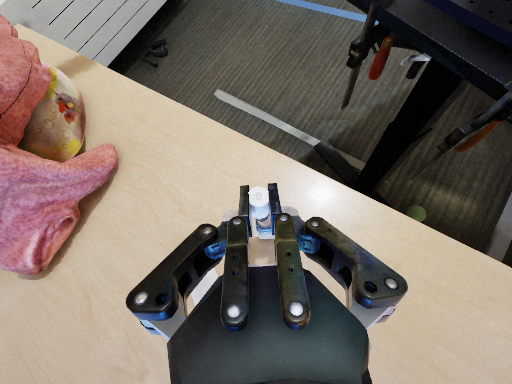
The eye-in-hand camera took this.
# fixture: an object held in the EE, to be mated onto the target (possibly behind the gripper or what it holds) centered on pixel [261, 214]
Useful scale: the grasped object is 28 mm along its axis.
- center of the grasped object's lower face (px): [259, 208]
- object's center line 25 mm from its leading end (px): [258, 197]
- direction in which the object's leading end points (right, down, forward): [0.04, 0.41, 0.91]
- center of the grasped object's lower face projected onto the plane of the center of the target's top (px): [260, 210]
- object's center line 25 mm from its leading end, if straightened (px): [254, 200]

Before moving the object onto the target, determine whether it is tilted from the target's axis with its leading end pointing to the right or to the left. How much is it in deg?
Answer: left, 8°

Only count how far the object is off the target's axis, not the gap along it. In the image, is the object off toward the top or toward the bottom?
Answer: Top
